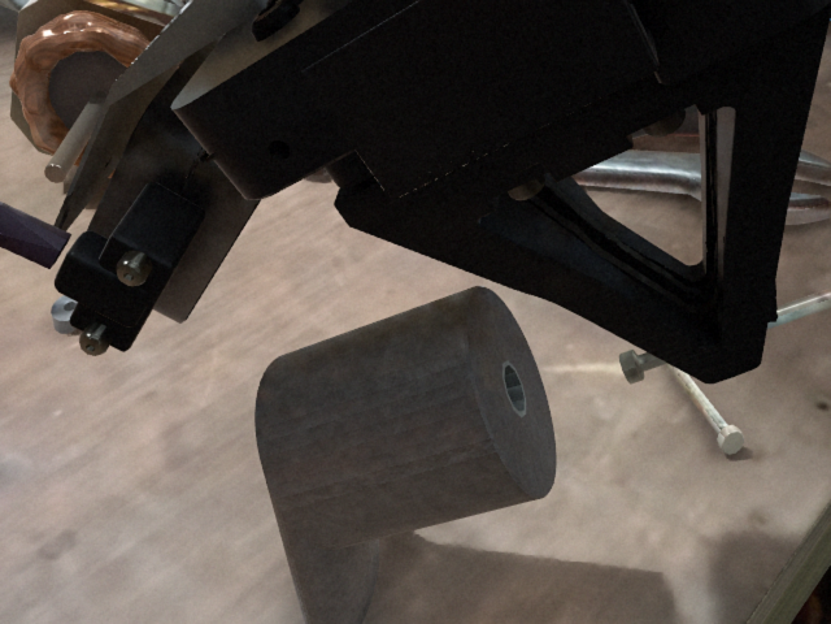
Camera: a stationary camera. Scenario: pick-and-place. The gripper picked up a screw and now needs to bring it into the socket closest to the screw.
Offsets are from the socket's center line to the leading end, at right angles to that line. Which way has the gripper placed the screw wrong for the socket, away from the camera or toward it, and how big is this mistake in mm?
Away from the camera, 6 mm.
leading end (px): (624, 369)
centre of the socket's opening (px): (514, 388)
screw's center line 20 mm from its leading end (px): (724, 334)
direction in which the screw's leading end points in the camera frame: [-0.86, 0.35, 0.37]
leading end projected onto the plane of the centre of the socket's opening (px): (526, 398)
